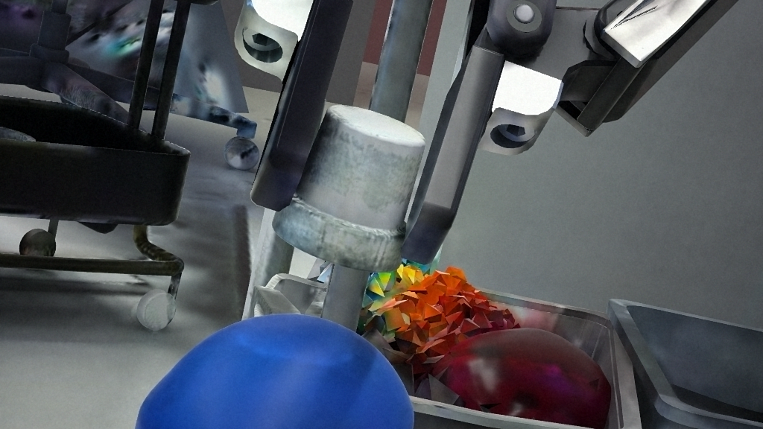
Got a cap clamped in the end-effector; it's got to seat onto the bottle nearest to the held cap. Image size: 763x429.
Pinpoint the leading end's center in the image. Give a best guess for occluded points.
(335, 245)
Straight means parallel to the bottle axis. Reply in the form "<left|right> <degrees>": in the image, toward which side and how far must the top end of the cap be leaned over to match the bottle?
left 6
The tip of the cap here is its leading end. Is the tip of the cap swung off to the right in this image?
No.
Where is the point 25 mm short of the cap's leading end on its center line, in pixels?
(377, 122)
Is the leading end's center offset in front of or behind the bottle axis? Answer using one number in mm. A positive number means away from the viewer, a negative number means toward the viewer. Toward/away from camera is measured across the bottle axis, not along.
-4.8
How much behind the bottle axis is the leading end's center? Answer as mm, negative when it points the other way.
-4.8
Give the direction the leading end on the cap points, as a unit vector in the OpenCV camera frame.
[-0.32, 0.92, 0.25]
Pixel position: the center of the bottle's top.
(313, 320)
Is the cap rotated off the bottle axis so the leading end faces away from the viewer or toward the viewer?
Away
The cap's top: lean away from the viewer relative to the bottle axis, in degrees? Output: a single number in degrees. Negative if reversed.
-5
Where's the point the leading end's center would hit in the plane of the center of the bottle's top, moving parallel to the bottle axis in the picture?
(317, 326)
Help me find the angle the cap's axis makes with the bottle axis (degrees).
8°
